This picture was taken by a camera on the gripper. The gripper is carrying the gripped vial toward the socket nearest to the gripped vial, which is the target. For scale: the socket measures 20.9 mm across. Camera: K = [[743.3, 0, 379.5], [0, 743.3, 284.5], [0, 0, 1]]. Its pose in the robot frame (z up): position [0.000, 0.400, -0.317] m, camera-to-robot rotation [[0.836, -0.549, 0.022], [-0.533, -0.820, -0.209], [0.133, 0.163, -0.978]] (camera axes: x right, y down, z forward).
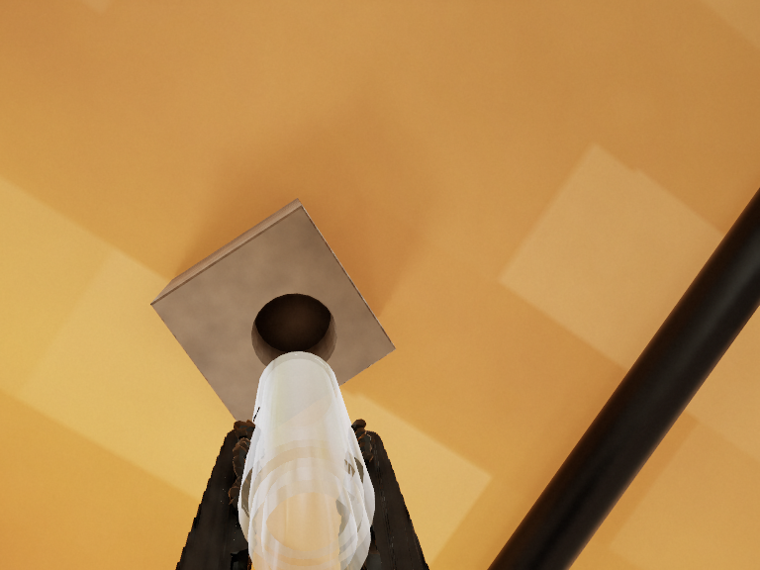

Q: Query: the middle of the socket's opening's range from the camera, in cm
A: 18.5 cm
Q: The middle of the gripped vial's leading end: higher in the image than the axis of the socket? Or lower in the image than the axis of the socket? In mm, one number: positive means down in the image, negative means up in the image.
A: 6.3
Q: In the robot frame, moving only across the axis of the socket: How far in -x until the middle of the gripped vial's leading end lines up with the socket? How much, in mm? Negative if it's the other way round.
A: -3.3
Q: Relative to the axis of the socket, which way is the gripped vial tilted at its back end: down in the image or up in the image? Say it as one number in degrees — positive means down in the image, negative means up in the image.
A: -5
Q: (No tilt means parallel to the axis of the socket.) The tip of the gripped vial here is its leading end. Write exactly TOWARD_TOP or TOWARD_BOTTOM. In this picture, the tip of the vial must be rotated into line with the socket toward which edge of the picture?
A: TOWARD_TOP
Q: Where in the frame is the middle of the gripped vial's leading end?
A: [298, 389]
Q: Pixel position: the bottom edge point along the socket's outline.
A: [295, 376]
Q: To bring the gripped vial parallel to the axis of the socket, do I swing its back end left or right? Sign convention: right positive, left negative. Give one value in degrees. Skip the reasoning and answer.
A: 0
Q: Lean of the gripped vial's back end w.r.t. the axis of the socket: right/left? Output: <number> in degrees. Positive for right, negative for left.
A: 0
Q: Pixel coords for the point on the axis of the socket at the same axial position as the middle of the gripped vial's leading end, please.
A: [296, 361]
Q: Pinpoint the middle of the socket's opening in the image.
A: [294, 335]
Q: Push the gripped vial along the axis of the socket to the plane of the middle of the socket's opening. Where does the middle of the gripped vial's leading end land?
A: [295, 360]
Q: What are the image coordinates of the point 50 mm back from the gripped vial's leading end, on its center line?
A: [303, 461]
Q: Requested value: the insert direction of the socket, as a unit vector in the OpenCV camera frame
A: [-0.13, -0.16, 0.98]
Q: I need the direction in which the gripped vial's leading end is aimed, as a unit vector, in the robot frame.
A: [-0.04, -0.08, -1.00]
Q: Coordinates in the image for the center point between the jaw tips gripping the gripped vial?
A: [302, 440]
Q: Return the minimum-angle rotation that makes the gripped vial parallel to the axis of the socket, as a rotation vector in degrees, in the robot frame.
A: [5, -2, 0]
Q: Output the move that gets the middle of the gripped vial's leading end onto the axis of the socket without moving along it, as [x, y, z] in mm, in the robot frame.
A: [3.3, 5.4, 0.0]
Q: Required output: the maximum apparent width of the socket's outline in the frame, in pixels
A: 86 px
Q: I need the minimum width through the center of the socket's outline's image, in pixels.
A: 83 px
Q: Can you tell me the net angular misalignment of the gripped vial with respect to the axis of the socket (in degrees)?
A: 5°
